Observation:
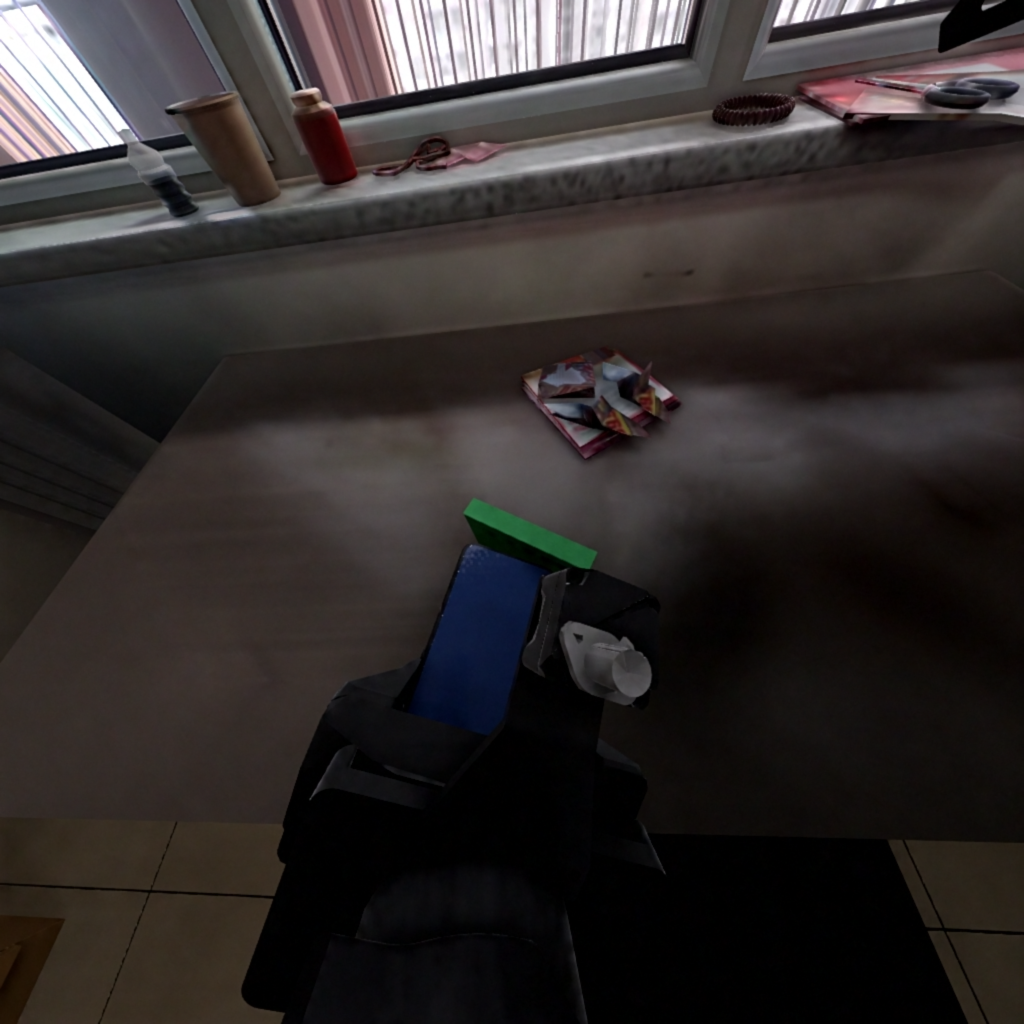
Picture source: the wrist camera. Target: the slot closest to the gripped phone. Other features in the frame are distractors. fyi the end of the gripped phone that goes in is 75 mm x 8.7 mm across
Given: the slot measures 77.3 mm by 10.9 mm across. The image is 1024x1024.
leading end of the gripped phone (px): [512, 556]
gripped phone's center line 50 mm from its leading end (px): [494, 622]
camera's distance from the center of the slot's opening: 24.4 cm
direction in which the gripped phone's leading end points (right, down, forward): [0.24, -0.81, 0.54]
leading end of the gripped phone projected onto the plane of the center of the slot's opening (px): [519, 543]
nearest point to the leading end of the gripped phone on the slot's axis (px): [516, 561]
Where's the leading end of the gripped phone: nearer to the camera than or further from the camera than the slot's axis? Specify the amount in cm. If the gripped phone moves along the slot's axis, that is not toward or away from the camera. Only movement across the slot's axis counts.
Hard to tell from this view: probably between 1.2 cm nearer and 0.0 cm. A closer look or another angle would help.
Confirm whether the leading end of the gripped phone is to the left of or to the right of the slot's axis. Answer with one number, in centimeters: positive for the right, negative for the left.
-0.4
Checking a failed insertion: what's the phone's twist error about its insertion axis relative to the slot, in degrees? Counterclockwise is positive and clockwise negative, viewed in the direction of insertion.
-20°
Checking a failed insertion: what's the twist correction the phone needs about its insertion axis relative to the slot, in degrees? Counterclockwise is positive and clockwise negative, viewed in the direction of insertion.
20°
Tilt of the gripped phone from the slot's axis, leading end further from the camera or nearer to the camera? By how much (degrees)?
further, 10 degrees
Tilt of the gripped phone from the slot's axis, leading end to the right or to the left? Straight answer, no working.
left
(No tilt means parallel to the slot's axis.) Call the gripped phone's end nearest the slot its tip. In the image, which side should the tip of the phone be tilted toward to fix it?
Right
